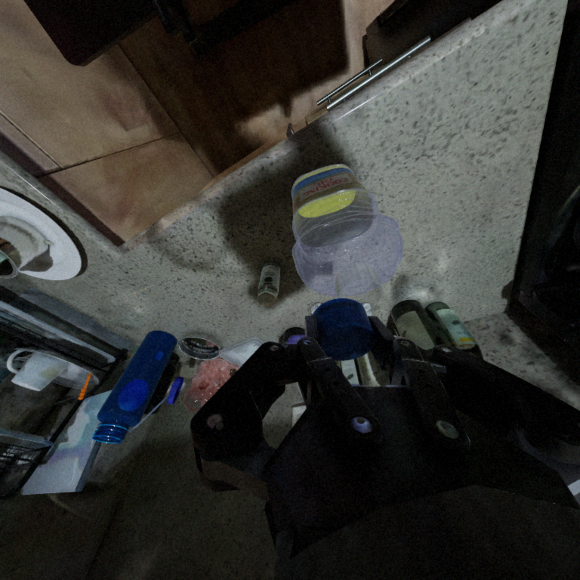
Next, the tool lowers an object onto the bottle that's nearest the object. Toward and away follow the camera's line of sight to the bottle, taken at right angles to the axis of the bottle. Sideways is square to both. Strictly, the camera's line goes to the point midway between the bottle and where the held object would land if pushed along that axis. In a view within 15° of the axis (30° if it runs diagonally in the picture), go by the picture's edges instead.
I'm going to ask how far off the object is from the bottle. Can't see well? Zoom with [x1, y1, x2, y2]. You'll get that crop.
[270, 240, 420, 390]
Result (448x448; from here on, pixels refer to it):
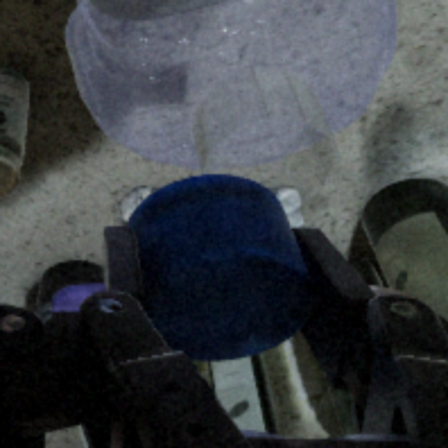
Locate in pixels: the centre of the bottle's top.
[270, 168]
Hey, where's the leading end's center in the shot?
[203, 228]
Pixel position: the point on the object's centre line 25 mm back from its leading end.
[222, 310]
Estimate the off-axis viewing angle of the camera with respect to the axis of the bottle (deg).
46°
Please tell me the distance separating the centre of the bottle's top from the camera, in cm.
18.1 cm
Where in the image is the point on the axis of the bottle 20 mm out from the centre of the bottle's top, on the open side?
[288, 224]
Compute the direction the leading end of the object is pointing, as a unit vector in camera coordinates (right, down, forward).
[-0.01, -0.67, 0.75]
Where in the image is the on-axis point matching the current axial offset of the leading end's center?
[283, 208]
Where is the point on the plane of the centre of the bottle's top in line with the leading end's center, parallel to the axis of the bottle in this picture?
[195, 188]
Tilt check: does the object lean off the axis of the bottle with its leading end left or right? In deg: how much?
left, 2°
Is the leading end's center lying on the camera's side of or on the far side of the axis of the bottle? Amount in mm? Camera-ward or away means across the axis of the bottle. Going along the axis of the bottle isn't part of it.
far side, 1.0 mm
